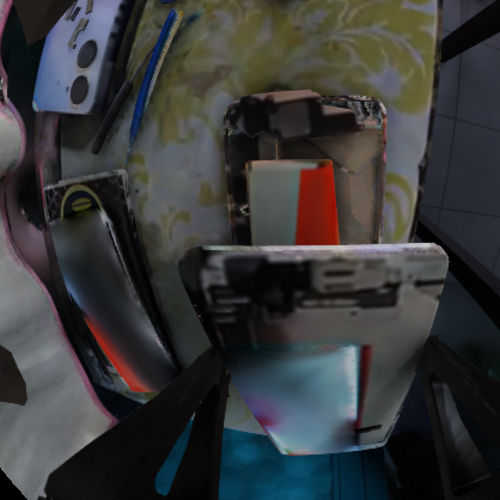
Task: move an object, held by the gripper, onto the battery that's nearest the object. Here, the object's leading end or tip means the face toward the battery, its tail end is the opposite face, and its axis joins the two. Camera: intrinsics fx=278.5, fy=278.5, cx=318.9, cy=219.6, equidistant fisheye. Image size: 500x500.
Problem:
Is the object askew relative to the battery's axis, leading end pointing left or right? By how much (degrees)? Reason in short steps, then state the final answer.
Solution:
Leading end at (322, 396)
10 mm back along its center line: (324, 415)
If it were straight, that would be at (322, 413)
The difference has a component of 1.7 px right
At about 2.35 px/mm, that's 1.7 / 2.35 = 0.7 mm
Its tail end leans asin(0.7 / 10) = 4° that way, so its leading end points left
So: left, 4°

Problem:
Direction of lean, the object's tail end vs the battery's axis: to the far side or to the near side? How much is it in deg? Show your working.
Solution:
If it were straight, the object would be seen about 53° from end-on
It's seen about 61° from end-on
Its tail end leans 61 - 53 = 8° to the far side, so its leading end points to the near side
So: far side, 8°

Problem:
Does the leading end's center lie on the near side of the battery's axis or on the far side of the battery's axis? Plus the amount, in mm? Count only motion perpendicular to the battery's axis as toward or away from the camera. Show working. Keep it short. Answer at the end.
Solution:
Leading end at (322, 396), battery at (302, 287)
Gap along the axis ≈ 42.8 mm
Pushed straight on, it lands at (322, 337)
Its miss has a component of 49.0 px to the far side
Scale that way ≈ 1.48 px/mm
Offset = 49.0 / 1.48 = 33.1 mm
So: far side, 33.1 mm

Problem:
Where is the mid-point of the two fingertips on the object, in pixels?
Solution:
(323, 357)

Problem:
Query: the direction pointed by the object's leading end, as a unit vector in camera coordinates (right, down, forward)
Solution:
[-0.05, -0.42, 0.91]
